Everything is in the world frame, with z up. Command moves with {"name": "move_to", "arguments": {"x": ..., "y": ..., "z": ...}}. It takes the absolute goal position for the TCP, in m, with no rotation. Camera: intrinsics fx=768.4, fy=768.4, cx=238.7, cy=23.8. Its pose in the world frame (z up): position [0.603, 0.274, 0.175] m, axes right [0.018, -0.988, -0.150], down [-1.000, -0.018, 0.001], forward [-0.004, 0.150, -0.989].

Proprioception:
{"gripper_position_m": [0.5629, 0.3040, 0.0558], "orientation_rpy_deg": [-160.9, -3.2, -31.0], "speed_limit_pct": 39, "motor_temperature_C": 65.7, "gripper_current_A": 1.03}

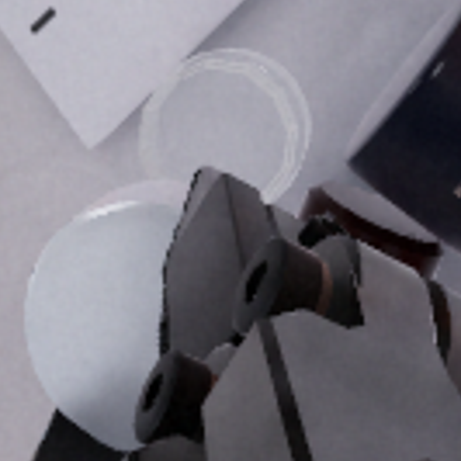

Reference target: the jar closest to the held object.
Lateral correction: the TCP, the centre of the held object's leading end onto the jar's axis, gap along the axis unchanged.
{"name": "move_to", "arguments": {"x": 0.5809, "y": 0.3040, "z": 0.0558}}
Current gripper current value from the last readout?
1.03 A
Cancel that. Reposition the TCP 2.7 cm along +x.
{"name": "move_to", "arguments": {"x": 0.5899, "y": 0.3040, "z": 0.0558}}
